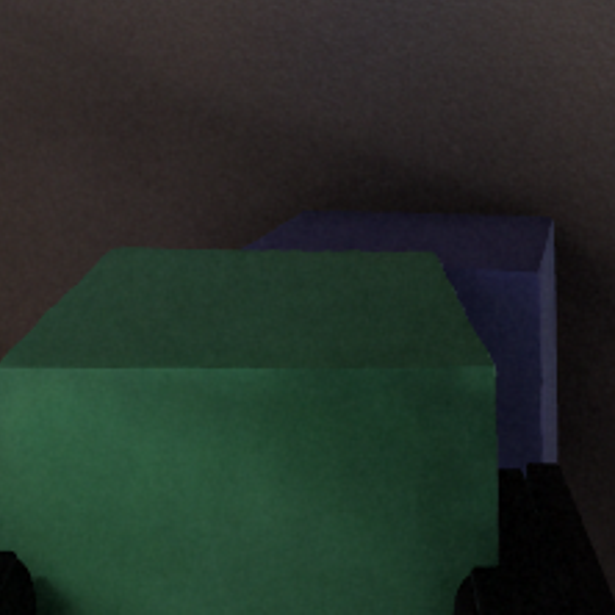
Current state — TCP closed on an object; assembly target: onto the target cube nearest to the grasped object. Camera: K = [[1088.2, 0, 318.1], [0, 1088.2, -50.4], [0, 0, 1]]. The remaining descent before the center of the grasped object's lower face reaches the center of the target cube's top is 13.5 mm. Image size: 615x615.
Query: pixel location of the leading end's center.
(272, 418)

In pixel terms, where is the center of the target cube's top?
(377, 431)

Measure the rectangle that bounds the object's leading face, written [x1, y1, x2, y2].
[106, 246, 439, 593]

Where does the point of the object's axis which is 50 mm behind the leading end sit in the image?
(251, 573)

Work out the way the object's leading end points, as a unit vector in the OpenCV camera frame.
[0.01, 0.04, 1.00]

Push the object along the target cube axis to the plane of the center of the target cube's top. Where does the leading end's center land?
(293, 393)

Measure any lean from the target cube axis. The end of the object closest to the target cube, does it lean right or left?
It leans left.

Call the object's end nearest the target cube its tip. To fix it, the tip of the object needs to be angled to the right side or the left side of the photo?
It needs to be angled to the right side.

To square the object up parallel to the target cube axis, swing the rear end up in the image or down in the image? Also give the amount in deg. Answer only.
Up, 2°

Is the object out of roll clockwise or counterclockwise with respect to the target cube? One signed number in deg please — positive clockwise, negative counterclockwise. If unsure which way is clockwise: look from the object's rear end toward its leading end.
0

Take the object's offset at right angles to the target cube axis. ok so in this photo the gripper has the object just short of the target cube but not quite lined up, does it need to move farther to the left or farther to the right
farther to the right

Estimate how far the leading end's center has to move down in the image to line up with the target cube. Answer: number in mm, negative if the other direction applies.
+5.5

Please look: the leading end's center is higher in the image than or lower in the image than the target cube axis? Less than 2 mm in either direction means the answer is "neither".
Higher
